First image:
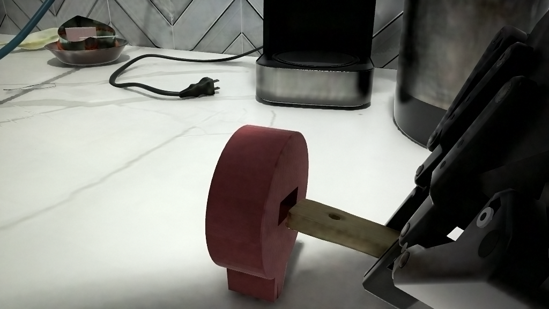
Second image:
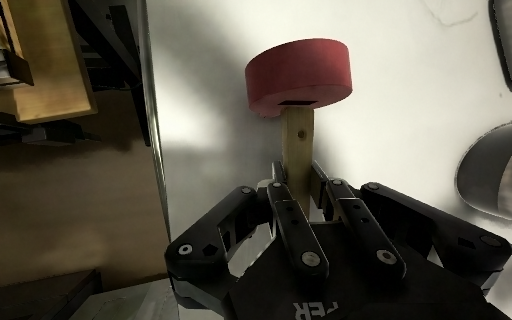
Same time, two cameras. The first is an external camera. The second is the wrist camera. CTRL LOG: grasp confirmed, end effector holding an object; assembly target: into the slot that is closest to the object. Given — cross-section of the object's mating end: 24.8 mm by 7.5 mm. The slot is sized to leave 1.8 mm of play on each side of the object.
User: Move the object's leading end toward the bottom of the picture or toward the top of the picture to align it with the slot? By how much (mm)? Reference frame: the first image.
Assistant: up, 2.3 mm
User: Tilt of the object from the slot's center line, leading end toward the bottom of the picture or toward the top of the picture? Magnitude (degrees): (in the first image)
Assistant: up, 6°
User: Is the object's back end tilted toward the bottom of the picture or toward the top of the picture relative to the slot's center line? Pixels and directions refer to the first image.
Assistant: down
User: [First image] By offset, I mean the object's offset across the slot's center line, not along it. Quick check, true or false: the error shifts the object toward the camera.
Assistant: False
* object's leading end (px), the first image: [293, 211]
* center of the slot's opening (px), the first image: [288, 204]
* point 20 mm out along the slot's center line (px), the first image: [330, 213]
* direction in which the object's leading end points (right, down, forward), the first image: [-0.91, -0.26, 0.31]
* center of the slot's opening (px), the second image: [298, 102]
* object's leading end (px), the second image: [297, 107]
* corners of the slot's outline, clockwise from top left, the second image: [276, 105], [285, 100], [319, 100], [309, 105]
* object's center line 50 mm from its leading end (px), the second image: [298, 176]
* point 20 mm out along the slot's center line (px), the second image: [301, 131]
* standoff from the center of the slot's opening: 2.3 mm
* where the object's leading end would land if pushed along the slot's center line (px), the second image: [297, 104]
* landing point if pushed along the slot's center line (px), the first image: [288, 210]
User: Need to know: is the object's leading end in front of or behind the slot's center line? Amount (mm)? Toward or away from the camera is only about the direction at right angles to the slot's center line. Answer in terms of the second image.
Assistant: behind, 3.2 mm
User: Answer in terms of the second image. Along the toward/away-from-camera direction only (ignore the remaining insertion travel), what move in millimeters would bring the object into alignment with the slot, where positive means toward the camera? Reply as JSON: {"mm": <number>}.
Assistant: {"mm": 3.2}
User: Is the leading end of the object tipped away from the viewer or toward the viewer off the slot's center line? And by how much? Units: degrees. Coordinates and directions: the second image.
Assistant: toward, 4°
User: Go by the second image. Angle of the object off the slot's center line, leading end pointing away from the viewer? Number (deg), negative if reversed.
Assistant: -4
